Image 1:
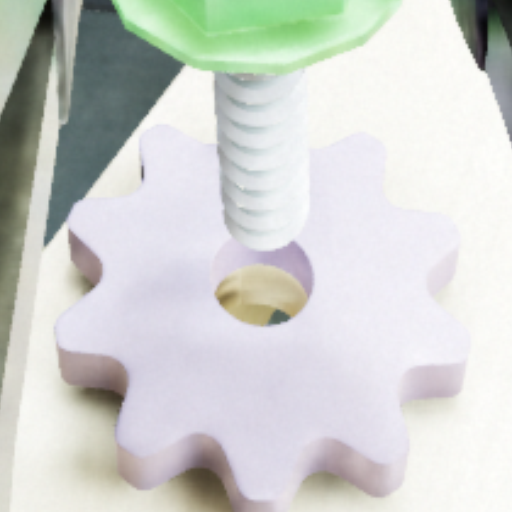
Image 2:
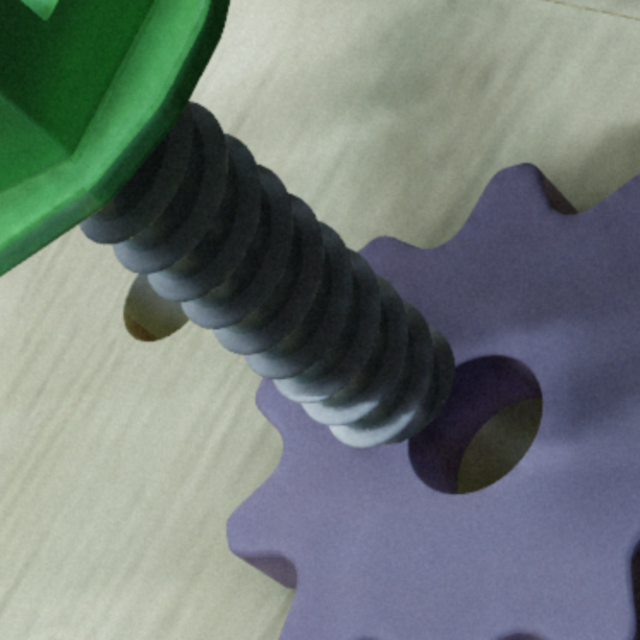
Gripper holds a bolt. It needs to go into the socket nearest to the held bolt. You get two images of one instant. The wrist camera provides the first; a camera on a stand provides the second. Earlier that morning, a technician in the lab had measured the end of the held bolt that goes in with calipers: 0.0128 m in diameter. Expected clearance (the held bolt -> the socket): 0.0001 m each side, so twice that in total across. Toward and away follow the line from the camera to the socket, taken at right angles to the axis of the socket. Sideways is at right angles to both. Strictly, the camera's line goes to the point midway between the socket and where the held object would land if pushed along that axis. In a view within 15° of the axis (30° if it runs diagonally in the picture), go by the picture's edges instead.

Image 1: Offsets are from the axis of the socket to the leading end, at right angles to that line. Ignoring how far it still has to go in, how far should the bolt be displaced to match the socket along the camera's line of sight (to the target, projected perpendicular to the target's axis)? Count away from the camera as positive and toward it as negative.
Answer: -1.8 mm
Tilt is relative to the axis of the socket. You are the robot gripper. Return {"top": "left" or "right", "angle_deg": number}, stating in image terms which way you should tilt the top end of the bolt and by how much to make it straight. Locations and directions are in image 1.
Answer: {"top": "right", "angle_deg": 2.5}
